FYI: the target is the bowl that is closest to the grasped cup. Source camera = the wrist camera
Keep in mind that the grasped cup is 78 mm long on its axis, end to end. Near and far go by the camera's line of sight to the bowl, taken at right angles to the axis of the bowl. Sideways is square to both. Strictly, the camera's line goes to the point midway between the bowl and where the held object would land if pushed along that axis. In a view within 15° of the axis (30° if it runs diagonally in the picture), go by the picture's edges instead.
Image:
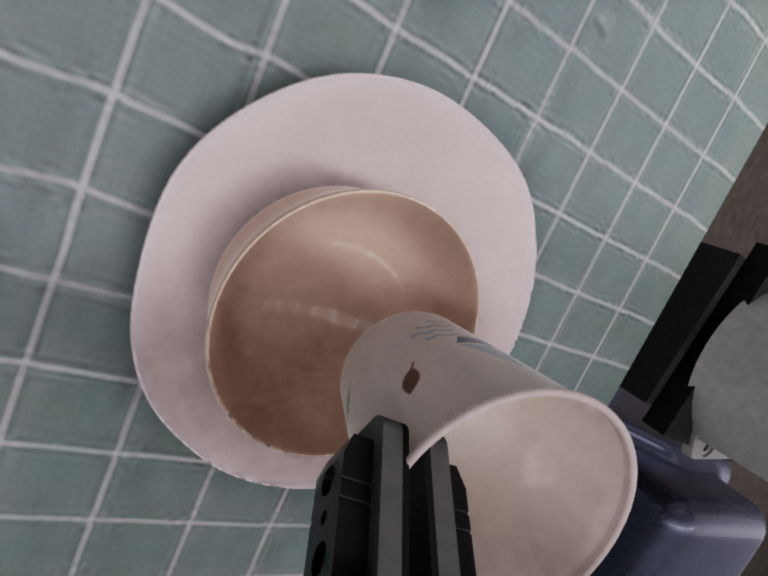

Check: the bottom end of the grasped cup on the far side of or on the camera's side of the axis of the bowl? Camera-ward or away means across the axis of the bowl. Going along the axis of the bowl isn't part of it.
Far side
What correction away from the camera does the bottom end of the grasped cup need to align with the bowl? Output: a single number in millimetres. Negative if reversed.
-11.7
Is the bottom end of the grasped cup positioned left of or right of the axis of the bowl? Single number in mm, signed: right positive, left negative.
+3.7
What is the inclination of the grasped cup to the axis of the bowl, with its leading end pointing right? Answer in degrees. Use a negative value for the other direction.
+4.4
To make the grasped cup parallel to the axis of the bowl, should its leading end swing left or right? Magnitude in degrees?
4.4° left
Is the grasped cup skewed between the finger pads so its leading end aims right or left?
Left
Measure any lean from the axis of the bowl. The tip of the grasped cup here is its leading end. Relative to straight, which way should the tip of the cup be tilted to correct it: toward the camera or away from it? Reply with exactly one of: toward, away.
toward
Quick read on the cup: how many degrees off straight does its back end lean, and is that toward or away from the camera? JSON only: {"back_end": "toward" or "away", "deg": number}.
{"back_end": "toward", "deg": 7.3}
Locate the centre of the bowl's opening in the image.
(358, 334)
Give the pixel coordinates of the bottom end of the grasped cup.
(406, 373)
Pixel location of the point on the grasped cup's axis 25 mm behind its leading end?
(430, 408)
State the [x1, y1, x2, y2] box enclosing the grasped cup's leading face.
[340, 310, 467, 431]
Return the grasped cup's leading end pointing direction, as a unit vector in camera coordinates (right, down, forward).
[-0.29, -0.32, 0.90]
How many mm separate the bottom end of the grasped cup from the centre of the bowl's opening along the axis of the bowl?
23.1 mm
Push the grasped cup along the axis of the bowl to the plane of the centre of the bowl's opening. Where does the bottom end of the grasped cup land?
(380, 345)
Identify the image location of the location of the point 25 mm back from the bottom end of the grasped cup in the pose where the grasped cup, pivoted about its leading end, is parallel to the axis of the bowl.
(440, 410)
